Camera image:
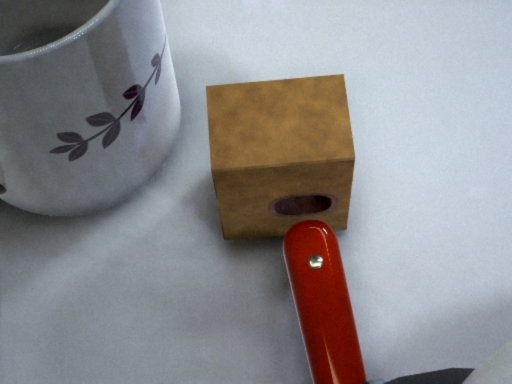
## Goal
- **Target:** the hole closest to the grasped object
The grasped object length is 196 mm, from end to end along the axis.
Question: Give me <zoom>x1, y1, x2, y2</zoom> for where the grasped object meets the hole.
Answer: <zoom>180, 104, 460, 384</zoom>
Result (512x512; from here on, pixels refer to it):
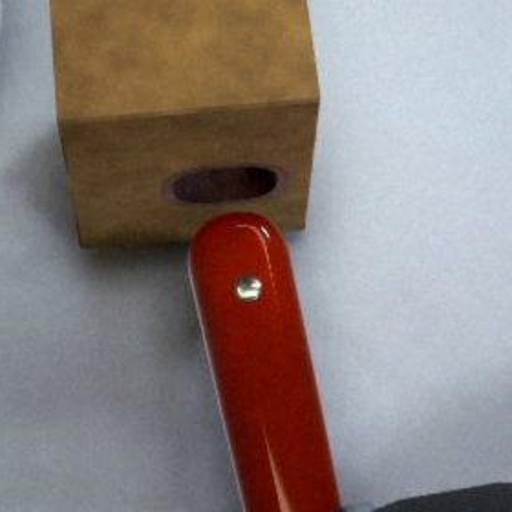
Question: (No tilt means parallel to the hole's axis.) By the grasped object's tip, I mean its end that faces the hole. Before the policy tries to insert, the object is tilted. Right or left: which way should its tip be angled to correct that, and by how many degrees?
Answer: Right, 6 degrees
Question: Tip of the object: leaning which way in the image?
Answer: Left
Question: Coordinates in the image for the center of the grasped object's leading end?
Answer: [228, 216]
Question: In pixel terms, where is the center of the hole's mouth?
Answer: [224, 185]
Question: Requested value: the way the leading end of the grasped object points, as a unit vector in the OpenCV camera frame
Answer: [-0.17, -0.88, 0.45]
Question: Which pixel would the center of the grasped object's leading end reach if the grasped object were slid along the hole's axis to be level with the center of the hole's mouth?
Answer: [225, 185]
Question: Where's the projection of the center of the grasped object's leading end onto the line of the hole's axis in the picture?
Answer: [228, 216]
